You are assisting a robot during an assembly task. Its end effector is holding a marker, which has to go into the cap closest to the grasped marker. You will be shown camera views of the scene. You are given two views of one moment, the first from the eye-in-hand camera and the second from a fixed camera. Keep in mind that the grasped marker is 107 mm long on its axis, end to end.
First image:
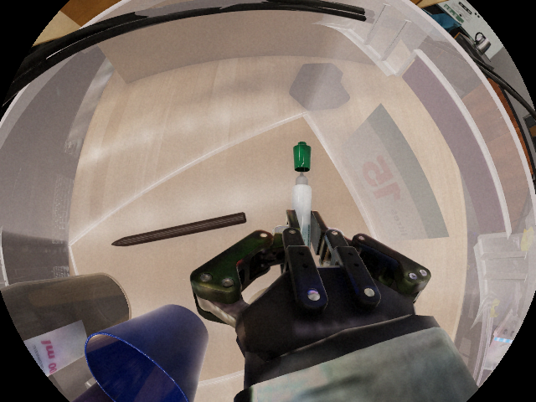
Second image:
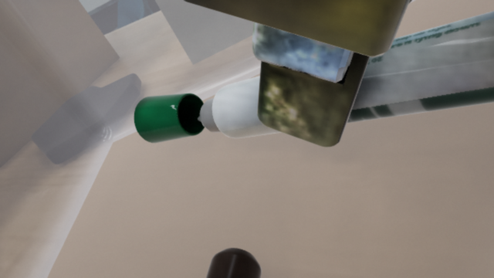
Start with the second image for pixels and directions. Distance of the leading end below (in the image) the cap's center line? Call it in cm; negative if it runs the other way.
0.2
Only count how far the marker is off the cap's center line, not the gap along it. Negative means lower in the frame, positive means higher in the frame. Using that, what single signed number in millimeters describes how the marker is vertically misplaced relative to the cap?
-2 mm
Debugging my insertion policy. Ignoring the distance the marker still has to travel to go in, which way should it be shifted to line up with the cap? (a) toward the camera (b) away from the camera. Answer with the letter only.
a
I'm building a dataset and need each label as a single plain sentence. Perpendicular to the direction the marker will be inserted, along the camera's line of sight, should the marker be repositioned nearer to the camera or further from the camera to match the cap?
It should be repositioned nearer to the camera.
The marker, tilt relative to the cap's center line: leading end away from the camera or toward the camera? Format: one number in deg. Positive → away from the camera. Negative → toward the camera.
3
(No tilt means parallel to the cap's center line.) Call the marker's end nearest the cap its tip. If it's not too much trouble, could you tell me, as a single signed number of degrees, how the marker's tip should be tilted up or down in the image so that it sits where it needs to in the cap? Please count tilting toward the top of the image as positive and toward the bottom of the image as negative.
+3°
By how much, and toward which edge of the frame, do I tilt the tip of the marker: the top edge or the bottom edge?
3° toward the top edge
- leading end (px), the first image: (301,171)
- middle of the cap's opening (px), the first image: (302,169)
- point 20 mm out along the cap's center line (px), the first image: (302,190)
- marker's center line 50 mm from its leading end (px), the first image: (301,225)
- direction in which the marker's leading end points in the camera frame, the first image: [0.06, -0.97, 0.25]
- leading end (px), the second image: (198,118)
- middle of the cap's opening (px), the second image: (192,114)
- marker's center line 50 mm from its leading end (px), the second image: (324,92)
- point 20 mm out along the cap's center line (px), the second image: (236,108)
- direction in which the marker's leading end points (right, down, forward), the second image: [-0.75, 0.10, 0.65]
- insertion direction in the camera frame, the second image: [-0.79, 0.05, 0.61]
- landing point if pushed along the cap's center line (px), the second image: (195,119)
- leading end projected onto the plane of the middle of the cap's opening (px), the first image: (301,170)
